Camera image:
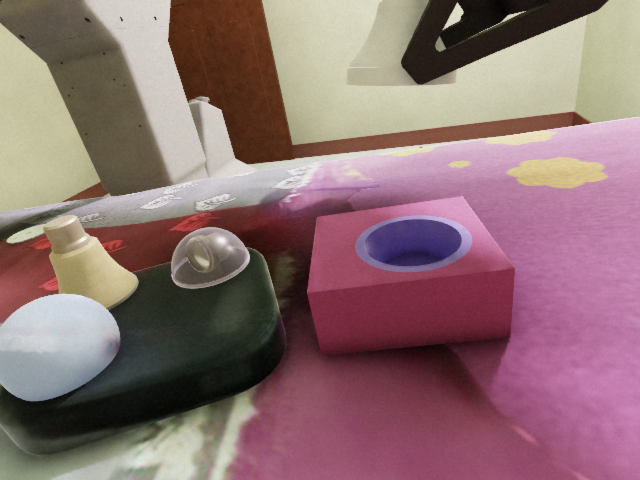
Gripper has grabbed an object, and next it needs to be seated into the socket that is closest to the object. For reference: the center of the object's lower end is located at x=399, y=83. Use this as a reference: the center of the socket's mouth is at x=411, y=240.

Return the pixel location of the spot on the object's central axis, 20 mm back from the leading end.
x=402, y=42
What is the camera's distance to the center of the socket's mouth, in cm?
25.4 cm
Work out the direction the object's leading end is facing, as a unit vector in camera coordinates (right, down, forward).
[0.02, 0.91, 0.41]
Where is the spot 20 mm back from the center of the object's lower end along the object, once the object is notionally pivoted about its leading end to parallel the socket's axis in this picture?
x=396, y=43
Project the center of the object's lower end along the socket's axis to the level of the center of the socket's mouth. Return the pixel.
x=411, y=231
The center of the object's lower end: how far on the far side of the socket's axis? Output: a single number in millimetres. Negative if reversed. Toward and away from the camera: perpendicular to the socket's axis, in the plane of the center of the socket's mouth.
11.5
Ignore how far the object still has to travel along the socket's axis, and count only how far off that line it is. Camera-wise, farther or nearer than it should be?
Farther
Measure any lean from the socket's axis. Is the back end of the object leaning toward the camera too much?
No
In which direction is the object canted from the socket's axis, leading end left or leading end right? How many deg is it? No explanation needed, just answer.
8° left
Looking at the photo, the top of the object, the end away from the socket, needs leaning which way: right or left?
left
